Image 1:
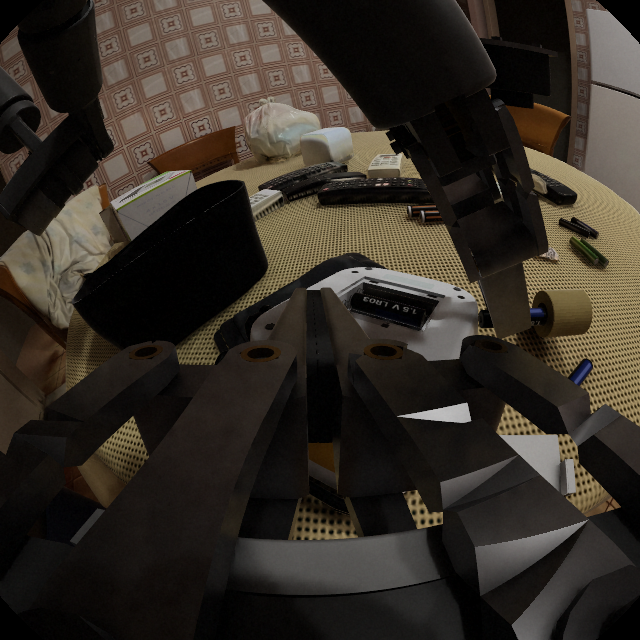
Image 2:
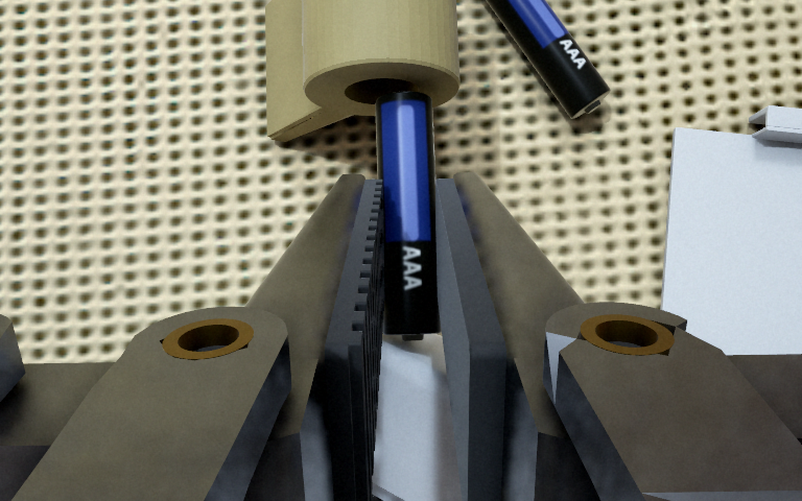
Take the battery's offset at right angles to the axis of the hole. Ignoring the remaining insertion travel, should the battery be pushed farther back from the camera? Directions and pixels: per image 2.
Yes.
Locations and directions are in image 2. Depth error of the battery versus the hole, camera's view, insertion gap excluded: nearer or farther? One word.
nearer
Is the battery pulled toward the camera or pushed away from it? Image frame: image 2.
pulled
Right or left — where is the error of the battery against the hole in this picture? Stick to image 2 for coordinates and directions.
Right
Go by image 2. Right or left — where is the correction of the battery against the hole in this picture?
Left
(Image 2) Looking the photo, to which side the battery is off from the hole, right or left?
Right
